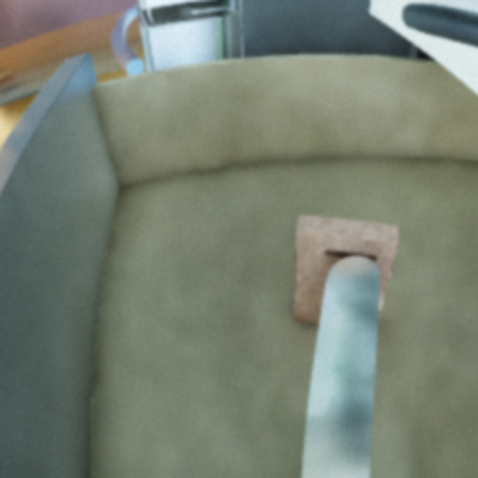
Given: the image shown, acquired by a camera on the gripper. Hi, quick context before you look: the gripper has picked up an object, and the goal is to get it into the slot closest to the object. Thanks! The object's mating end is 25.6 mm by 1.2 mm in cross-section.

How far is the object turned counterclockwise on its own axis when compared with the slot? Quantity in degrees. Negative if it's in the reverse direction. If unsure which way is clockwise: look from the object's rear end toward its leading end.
14

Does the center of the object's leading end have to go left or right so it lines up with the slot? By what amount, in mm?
2.4 mm left

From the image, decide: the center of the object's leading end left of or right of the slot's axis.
Right

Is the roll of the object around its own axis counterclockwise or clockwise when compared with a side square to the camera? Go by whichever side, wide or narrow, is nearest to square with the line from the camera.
Counterclockwise
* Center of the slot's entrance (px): (350, 255)
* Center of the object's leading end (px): (355, 256)
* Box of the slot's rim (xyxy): [324, 249, 377, 261]
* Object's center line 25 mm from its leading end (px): (352, 288)
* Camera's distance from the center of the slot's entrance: 25.1 cm
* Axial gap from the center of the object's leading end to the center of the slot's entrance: 2.9 mm
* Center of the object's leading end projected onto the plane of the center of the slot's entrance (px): (355, 252)
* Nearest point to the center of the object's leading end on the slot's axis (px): (350, 259)
